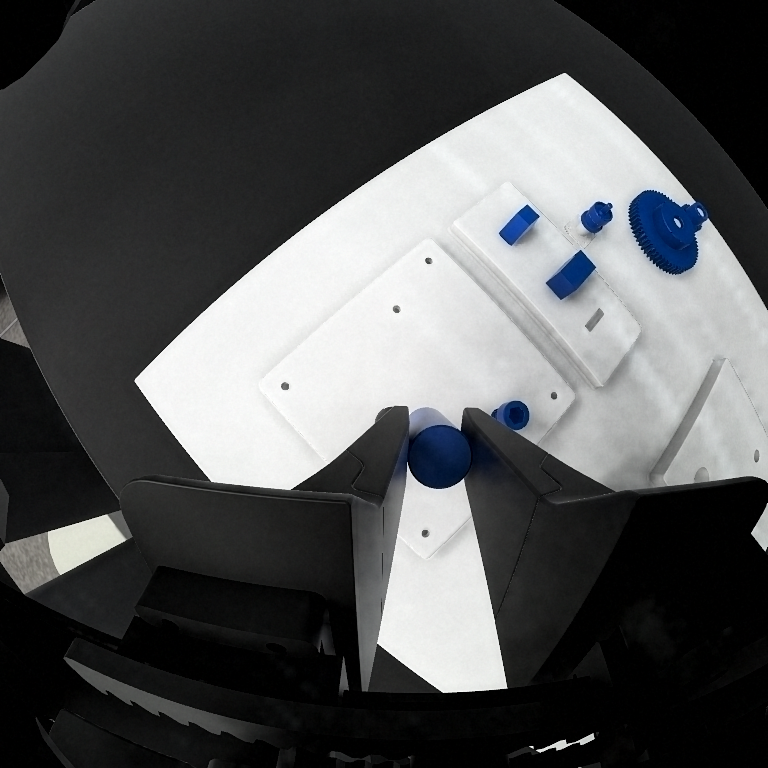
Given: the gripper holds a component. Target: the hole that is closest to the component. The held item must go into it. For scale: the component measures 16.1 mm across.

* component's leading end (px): x=425, y=429
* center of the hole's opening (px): x=394, y=424
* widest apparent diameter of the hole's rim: 39 px
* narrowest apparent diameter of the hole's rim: 39 px
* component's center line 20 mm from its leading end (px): x=430, y=438
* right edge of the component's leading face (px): x=447, y=429
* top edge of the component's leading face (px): x=426, y=407
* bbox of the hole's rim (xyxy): [374, 405, 413, 444]
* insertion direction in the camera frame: [-0.10, 0.13, 0.99]
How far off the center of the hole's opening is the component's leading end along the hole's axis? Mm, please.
Can't tell exactly when looking along the axis: about 24 to 43 mm. A side view would settle it.
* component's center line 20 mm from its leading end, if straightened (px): x=438, y=427
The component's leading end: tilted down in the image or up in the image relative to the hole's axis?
up
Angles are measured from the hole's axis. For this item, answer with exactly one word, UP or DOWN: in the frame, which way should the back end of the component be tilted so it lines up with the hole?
UP
